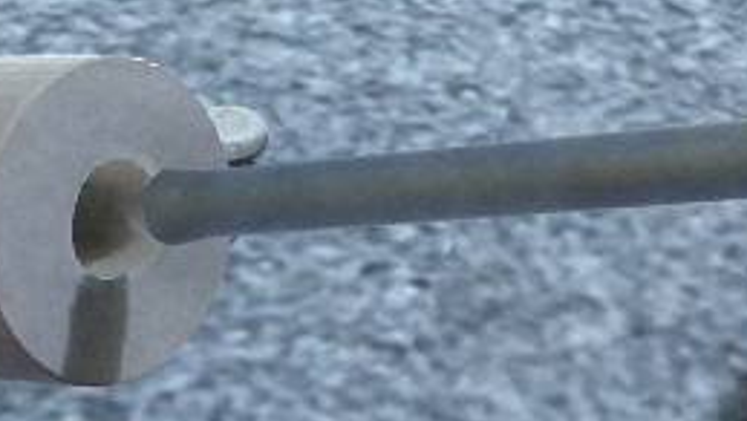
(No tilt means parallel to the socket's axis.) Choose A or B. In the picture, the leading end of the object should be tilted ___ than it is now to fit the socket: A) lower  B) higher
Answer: B

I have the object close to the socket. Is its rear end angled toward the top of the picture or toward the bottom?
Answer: Top

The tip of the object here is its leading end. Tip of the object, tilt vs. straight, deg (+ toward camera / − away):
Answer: -2°

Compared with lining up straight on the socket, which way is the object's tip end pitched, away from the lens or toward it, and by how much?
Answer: Away from the lens, 2°
